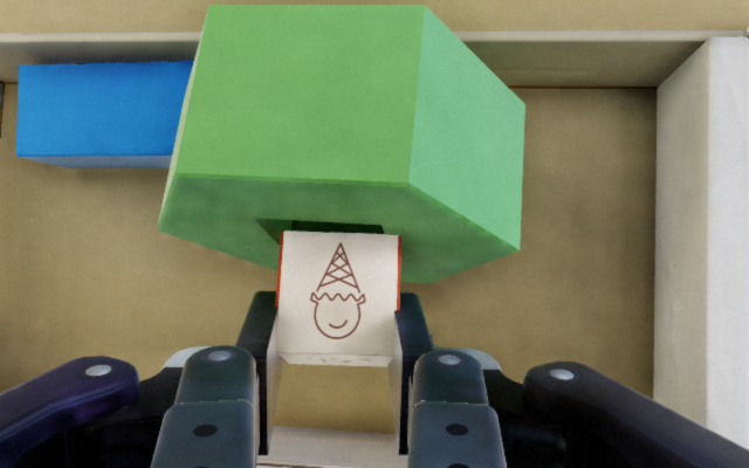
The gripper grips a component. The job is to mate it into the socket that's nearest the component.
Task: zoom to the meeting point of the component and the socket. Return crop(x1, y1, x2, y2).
crop(200, 80, 510, 390)
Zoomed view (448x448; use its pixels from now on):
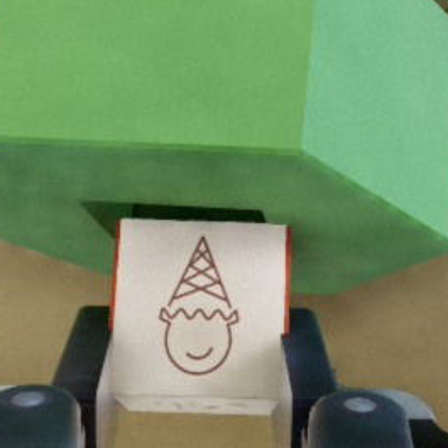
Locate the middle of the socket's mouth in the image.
[187, 233]
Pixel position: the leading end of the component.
[206, 243]
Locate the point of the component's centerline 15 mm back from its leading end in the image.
[202, 329]
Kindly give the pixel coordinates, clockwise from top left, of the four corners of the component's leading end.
[116, 217], [291, 223], [281, 265], [134, 260]
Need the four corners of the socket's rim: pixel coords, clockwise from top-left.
[75, 199], [262, 210], [283, 262], [126, 252]
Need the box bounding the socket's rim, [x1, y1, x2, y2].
[75, 199, 283, 262]
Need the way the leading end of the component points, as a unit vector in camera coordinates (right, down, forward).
[0.03, -0.96, 0.28]
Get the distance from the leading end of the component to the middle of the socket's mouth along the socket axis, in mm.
1.4
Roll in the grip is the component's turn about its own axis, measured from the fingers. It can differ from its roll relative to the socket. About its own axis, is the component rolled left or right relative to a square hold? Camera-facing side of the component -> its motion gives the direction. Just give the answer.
left
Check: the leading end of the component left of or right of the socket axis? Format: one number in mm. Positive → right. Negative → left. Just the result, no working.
3.4
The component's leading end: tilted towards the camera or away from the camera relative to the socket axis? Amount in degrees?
0°
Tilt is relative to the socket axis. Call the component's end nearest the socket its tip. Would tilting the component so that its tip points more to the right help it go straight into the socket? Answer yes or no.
yes
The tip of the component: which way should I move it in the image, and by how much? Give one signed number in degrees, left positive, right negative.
-4°
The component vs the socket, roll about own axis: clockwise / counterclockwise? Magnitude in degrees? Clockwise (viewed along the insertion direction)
9° clockwise
